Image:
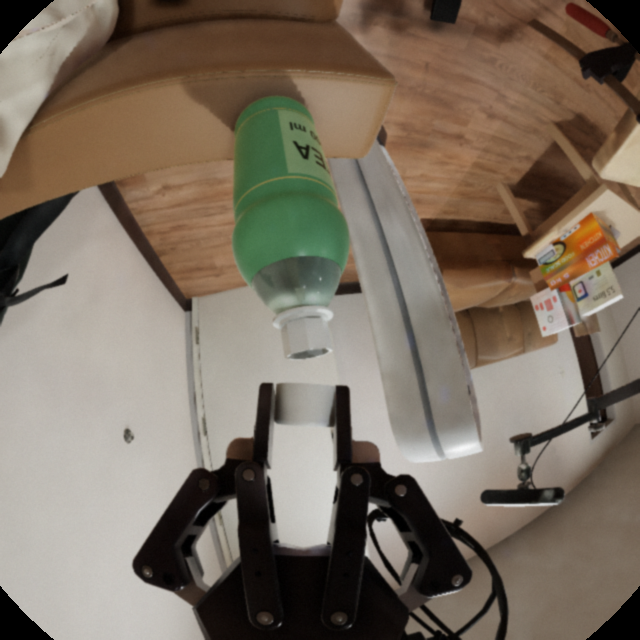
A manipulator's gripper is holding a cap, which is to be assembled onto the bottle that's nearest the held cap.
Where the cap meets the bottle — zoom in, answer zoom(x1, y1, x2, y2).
zoom(240, 330, 370, 460)
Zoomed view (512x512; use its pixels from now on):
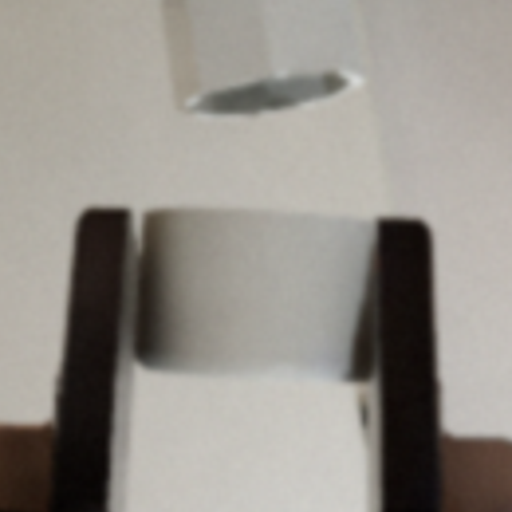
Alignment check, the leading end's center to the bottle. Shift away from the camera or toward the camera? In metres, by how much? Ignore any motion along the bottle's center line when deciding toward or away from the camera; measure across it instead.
Unclear from this view: probably between 0.0070 m toward and 0.0040 m away. A closer look or another angle would help.
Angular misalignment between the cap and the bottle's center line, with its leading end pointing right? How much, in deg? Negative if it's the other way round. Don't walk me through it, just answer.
12
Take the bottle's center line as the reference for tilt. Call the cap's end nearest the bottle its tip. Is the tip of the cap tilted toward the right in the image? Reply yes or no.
yes
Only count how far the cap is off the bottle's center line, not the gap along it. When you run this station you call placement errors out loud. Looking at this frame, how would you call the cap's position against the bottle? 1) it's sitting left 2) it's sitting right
1
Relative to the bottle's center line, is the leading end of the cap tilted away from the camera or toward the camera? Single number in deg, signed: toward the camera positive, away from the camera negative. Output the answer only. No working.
-1
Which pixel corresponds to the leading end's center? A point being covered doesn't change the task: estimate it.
x=264, y=223
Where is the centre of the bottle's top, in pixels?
x=272, y=96
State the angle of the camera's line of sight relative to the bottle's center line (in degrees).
78 deg
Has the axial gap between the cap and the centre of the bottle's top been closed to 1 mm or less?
No
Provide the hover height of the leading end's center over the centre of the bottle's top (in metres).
0.0162 m
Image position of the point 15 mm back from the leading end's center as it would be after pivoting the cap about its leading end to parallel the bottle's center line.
x=283, y=342
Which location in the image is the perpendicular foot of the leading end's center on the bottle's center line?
x=292, y=220
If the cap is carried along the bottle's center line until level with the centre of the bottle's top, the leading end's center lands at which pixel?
x=244, y=97
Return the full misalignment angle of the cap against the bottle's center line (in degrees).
12 deg
